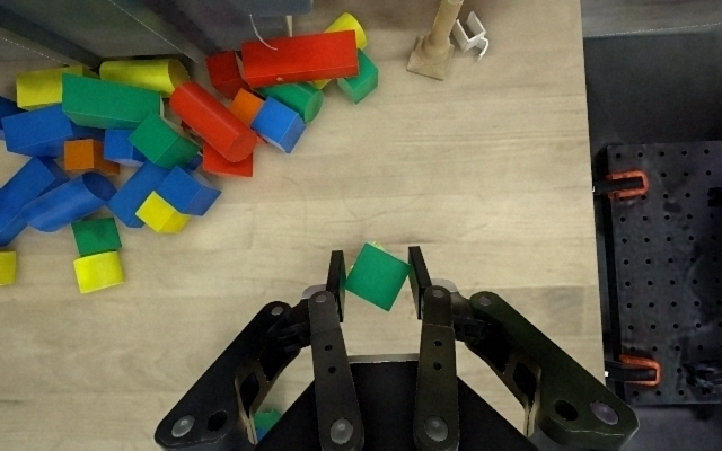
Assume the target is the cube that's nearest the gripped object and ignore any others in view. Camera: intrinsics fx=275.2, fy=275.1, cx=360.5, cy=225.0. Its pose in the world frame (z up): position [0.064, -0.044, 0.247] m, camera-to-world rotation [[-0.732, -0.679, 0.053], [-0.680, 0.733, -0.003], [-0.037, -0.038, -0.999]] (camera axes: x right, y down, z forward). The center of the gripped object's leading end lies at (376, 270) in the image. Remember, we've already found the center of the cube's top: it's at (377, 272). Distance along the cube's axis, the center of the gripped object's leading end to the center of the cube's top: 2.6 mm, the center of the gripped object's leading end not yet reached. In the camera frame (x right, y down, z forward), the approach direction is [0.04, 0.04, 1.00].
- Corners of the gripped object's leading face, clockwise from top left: (366, 241), (406, 261), (386, 300), (347, 279)
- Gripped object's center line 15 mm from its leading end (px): (376, 273)
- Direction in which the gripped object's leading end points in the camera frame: [0.04, 0.04, 1.00]
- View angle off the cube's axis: 8°
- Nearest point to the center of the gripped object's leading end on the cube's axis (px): (377, 272)
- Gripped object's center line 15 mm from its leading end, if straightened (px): (377, 273)
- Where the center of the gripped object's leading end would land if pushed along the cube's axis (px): (376, 270)
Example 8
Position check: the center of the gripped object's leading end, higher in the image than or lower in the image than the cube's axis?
Higher
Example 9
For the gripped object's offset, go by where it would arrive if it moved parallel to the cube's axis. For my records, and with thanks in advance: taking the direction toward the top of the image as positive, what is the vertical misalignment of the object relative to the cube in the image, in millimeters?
+1 mm
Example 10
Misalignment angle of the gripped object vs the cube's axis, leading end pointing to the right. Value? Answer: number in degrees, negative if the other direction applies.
0
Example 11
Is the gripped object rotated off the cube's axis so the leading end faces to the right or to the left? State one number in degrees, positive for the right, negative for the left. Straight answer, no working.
0
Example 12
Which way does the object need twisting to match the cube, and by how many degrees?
Clockwise, 16°
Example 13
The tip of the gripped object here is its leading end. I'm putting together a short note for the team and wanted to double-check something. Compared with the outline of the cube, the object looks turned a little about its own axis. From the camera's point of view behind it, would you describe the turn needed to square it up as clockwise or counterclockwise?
Clockwise
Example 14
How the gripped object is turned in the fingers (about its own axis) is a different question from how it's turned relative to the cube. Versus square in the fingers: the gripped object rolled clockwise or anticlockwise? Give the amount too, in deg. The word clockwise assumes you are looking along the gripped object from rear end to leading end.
30° clockwise
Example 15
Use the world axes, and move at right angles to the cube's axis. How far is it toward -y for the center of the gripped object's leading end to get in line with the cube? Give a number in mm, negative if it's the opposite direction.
0
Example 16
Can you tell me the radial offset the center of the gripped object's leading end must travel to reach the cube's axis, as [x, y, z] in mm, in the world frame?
[-1.7, 0.5, 0.0]
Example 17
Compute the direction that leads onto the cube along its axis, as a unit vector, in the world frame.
[0.00, 0.00, -1.00]
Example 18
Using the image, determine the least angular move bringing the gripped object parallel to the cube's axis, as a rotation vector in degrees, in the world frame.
[0, 0, 0]
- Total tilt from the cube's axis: 0°
